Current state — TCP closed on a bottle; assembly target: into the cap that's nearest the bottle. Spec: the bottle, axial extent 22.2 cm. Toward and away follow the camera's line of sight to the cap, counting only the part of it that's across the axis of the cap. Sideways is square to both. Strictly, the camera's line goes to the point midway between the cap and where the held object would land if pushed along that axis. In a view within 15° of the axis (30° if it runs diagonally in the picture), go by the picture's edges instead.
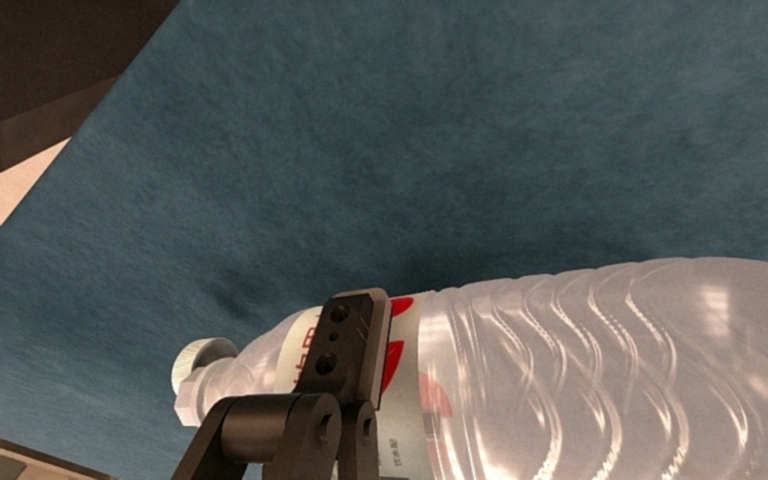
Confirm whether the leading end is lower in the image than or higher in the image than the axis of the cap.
Lower
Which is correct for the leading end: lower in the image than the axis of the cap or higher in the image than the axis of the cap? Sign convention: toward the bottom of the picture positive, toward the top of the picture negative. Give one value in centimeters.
1.20
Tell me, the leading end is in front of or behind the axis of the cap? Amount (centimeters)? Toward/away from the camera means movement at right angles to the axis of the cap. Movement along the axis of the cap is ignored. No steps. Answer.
In front, 1.02 cm
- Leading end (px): (199, 396)
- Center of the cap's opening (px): (217, 369)
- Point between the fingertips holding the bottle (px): (395, 353)
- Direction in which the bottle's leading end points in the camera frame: [-0.93, 0.18, 0.31]
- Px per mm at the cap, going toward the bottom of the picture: 2.1
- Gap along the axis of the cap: 0.23 cm
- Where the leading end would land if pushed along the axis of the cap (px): (196, 396)
